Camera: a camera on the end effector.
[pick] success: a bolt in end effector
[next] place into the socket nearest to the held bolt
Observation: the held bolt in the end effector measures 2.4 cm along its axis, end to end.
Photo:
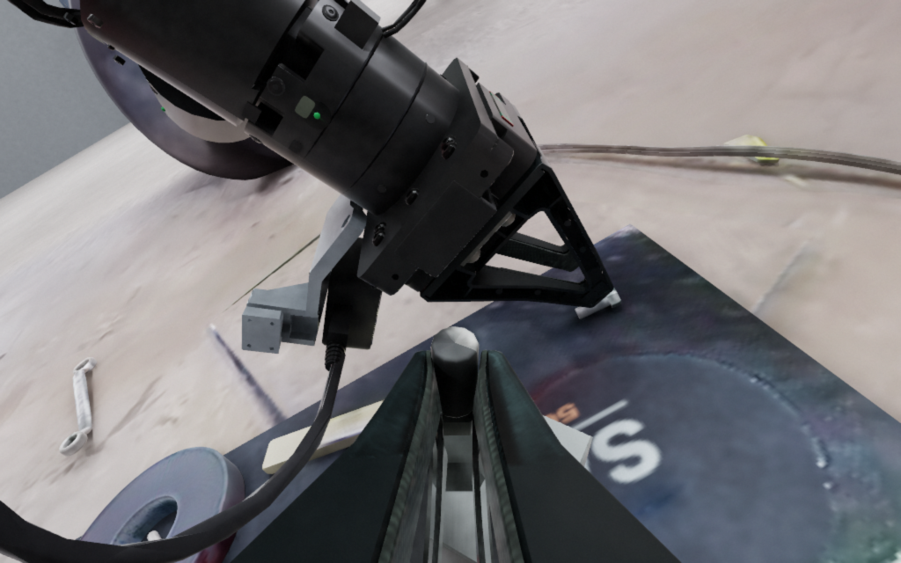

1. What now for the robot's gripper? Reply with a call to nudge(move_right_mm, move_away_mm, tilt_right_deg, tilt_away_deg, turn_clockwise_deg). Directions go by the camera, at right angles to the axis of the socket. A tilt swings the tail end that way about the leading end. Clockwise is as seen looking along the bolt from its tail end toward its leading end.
nudge(0.0, -1.5, -1, 1, 0)
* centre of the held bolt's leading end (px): [455, 417]
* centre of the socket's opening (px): [457, 460]
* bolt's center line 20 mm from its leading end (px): [455, 356]
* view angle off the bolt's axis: 34°
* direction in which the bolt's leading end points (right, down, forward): [0.00, 0.75, 0.66]
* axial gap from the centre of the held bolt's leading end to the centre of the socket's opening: 15 mm
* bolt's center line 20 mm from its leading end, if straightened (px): [453, 355]
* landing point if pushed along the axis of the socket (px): [456, 454]
